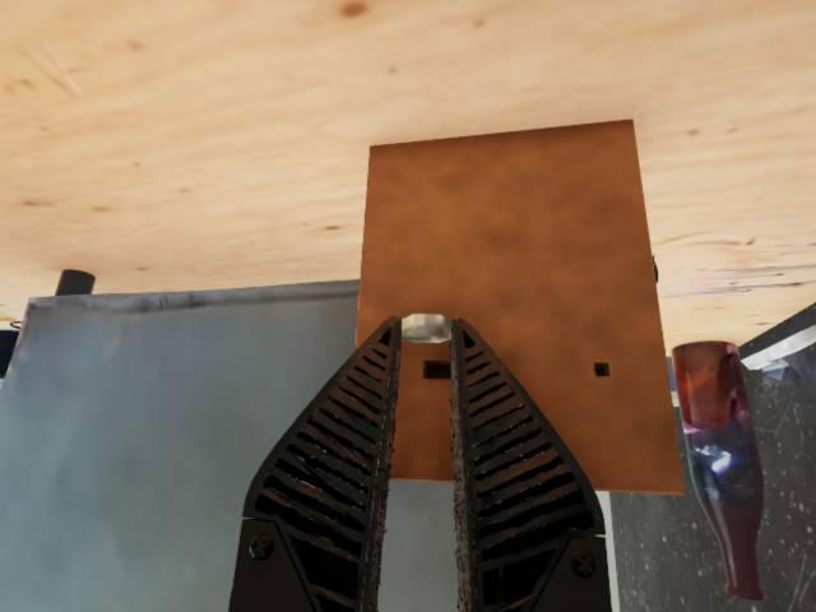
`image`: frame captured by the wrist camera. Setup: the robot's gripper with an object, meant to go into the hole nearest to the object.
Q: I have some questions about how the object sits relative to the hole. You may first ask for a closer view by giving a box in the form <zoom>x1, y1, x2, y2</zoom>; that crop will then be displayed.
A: <zoom>380, 280, 510, 410</zoom>
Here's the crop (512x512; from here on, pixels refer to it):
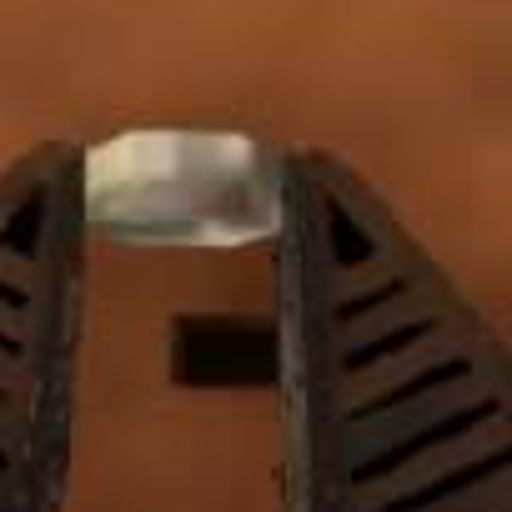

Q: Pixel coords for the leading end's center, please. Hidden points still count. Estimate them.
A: (181, 210)

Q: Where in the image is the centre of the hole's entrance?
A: (249, 349)

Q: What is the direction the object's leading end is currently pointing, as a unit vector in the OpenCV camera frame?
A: [0.02, 0.28, 0.96]

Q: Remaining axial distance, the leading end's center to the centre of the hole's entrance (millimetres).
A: Unclear when looking along the axis: roughly 26 to 42 mm. A side view would help.

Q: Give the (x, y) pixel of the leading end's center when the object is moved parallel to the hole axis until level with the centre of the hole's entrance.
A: (247, 309)

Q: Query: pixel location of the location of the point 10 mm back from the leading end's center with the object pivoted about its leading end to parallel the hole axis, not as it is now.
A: (156, 171)

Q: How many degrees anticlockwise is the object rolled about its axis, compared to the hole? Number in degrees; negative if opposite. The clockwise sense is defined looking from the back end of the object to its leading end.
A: 0

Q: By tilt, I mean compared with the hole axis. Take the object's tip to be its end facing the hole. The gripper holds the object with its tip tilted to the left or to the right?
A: The tip is tilted to the left.

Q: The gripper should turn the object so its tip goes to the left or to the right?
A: So the tip goes to the right.

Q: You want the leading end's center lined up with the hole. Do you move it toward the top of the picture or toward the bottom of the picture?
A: Down

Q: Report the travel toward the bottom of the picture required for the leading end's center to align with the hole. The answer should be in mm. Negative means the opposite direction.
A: 3.6

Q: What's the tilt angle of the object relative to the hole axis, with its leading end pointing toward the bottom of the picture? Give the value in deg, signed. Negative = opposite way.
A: -2

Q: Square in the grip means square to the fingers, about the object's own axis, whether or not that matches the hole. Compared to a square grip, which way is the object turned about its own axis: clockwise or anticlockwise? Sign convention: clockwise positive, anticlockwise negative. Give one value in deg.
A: -1
